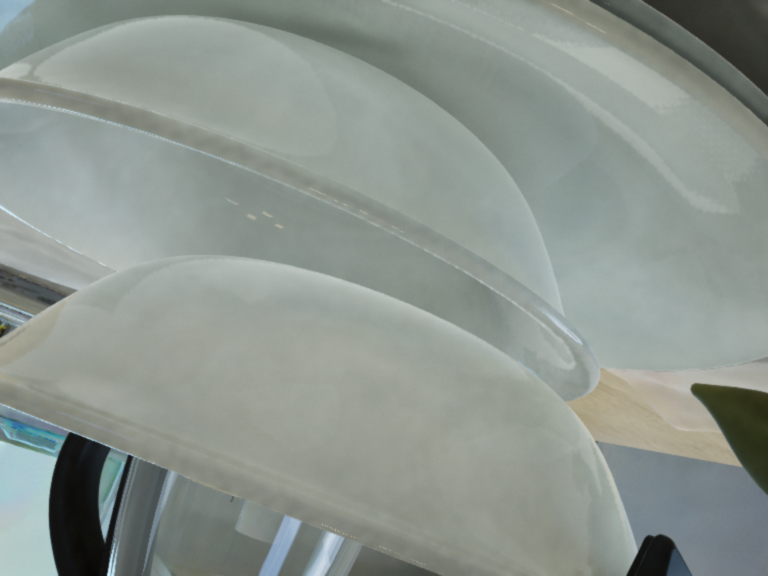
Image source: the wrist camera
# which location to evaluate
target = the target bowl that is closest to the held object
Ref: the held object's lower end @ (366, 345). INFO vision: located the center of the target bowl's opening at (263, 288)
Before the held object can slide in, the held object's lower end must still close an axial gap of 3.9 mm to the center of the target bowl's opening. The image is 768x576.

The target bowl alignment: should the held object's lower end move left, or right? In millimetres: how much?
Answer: Left, 24 mm

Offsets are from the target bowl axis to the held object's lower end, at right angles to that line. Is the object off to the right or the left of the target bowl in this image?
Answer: The right

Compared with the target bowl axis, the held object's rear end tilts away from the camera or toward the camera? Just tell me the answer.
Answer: Toward

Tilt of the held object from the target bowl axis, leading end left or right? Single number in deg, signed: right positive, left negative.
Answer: +1

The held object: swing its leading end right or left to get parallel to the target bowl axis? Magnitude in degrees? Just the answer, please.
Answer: Left, 1°
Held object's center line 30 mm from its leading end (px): (312, 488)
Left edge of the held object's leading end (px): (185, 271)
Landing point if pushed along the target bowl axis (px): (373, 327)
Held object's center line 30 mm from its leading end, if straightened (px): (314, 489)
